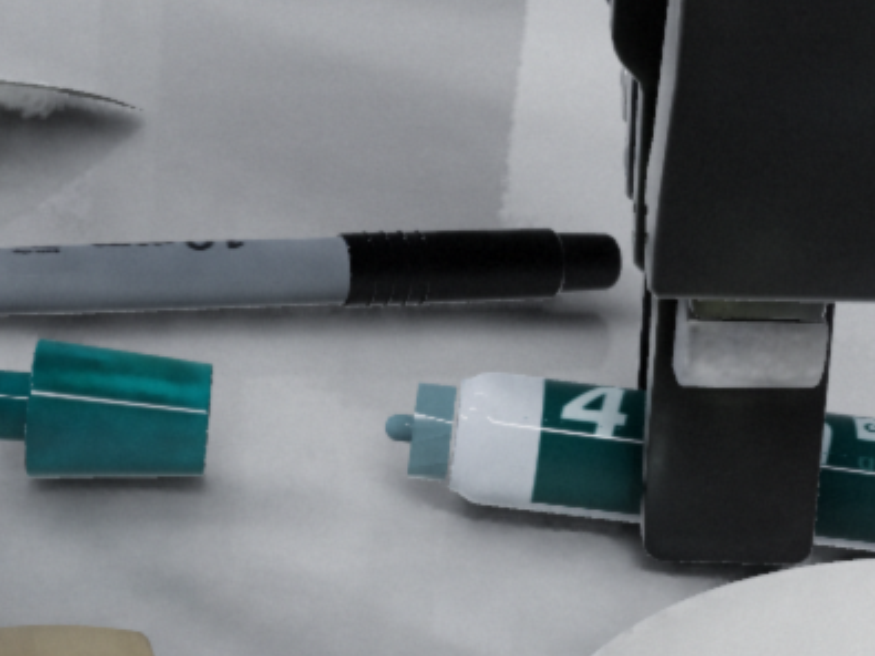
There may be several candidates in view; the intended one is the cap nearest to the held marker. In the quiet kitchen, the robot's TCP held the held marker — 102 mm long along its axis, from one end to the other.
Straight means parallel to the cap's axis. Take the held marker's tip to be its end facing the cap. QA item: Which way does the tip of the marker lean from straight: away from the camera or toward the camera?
The tip leans 5° away from the camera.
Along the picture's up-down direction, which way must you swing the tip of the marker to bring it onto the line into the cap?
Downward
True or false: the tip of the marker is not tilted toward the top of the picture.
False
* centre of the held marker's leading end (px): (384, 426)
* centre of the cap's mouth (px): (208, 419)
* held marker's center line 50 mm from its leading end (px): (761, 471)
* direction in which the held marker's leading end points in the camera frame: [-0.99, -0.12, -0.02]
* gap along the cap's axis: 23.0 mm
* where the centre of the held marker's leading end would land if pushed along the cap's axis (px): (208, 413)
